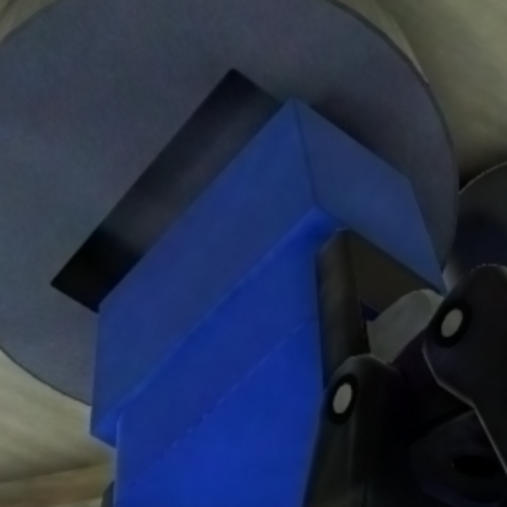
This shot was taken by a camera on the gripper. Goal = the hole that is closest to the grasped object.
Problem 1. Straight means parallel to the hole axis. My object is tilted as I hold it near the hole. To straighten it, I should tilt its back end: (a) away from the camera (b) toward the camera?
b

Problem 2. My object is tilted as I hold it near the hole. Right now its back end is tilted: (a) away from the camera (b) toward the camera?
a

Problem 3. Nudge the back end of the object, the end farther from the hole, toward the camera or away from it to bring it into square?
Toward the camera

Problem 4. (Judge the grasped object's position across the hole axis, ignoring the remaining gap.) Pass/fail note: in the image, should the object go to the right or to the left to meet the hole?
To the left

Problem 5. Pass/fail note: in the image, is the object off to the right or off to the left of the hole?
Off to the right
